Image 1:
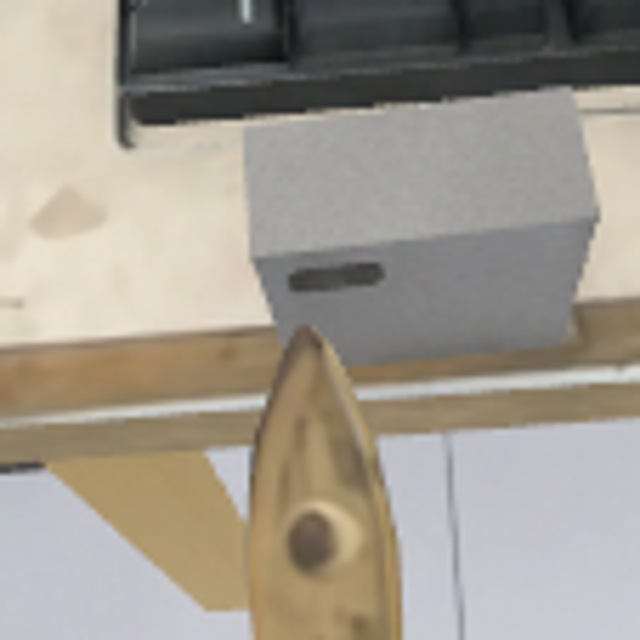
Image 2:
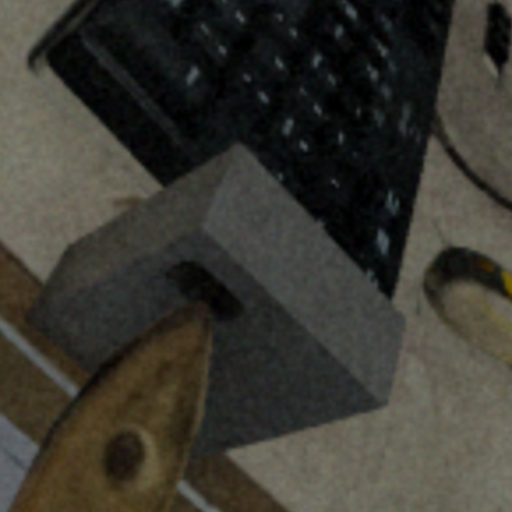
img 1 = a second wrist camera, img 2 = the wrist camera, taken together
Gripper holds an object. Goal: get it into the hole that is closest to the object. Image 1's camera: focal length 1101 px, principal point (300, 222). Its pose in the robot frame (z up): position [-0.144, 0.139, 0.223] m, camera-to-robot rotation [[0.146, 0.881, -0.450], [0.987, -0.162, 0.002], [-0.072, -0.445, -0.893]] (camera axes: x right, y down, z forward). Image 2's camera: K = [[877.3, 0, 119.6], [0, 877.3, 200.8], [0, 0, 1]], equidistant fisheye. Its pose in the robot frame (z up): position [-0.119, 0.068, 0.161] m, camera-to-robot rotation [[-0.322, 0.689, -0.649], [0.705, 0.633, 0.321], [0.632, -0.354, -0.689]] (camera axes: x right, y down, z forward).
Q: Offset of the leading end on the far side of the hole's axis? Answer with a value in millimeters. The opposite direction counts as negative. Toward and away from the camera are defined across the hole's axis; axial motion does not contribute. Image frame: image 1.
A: -9

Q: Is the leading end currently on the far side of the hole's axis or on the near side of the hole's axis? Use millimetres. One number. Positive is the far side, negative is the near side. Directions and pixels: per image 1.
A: -9

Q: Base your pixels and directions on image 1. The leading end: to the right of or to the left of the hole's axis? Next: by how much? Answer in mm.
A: Left, 6 mm
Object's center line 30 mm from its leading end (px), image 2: (126, 447)
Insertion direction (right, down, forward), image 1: [-0.08, -0.89, 0.45]
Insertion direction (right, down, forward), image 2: [0.37, -0.64, 0.67]
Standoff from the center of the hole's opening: 12 mm
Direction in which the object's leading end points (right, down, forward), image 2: [0.42, -0.66, 0.62]
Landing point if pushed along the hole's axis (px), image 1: (300, 260)

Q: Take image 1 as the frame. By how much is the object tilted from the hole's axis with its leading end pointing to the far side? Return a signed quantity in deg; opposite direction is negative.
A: -4

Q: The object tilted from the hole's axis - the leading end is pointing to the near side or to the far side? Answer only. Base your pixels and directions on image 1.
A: Near side
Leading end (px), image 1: (305, 327)
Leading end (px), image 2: (198, 306)
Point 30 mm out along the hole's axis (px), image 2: (149, 417)
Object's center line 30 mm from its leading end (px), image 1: (320, 521)
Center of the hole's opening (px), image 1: (335, 278)
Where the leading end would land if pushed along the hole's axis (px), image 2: (218, 260)
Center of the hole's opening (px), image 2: (204, 292)
